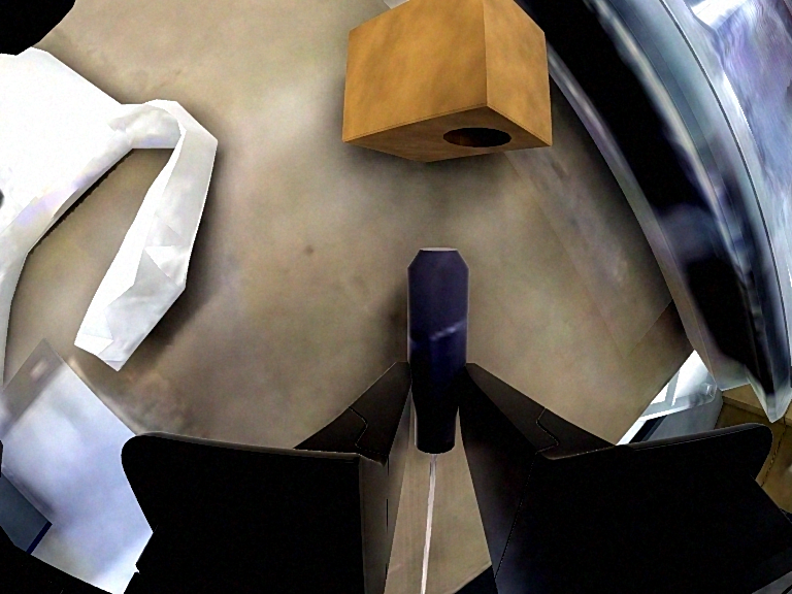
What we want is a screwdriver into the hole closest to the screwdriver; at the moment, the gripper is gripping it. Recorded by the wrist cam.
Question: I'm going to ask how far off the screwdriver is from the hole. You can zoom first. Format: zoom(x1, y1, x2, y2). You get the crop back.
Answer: zoom(260, 0, 730, 470)
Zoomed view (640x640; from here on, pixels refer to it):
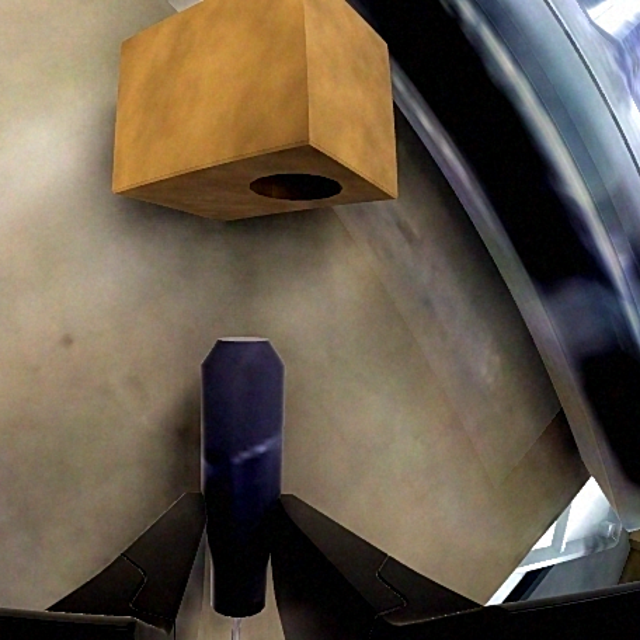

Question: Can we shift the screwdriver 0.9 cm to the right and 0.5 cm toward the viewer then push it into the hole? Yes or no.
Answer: No. Tilt the screwdriver's rear end 6° toward the viewer, pivoting on its leading end. Then make that move, and slide it straight in.
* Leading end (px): [243, 339]
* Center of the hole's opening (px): [295, 187]
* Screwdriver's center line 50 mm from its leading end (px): [238, 579]
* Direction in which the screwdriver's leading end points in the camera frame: [-0.01, -0.98, -0.21]
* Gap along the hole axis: 2.8 cm
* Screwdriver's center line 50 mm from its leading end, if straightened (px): [232, 590]
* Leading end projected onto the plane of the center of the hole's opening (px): [246, 193]
